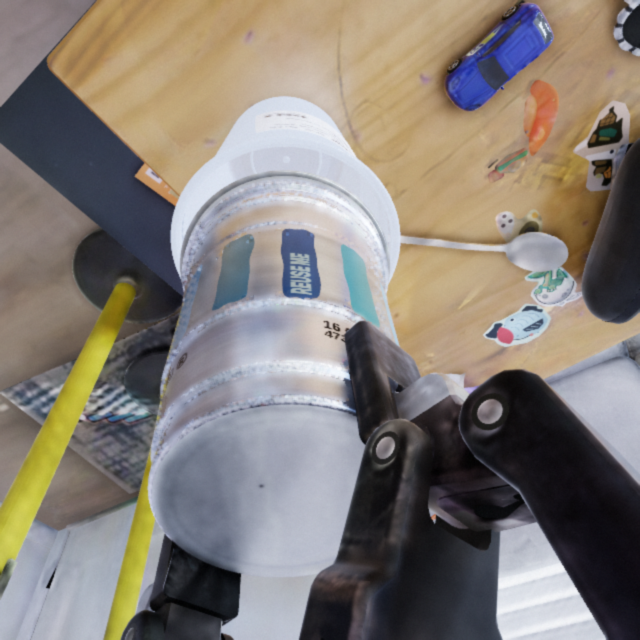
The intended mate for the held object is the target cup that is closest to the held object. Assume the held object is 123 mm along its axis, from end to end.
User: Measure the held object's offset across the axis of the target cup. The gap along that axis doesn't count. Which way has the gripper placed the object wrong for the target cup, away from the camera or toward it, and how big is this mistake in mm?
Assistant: Toward the camera, 4.4 mm.
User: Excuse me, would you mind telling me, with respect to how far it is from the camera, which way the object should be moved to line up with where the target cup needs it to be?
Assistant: Farther from the camera
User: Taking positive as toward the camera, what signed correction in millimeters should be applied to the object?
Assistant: -4.4 mm
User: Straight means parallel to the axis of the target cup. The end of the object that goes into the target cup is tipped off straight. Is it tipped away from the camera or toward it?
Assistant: away
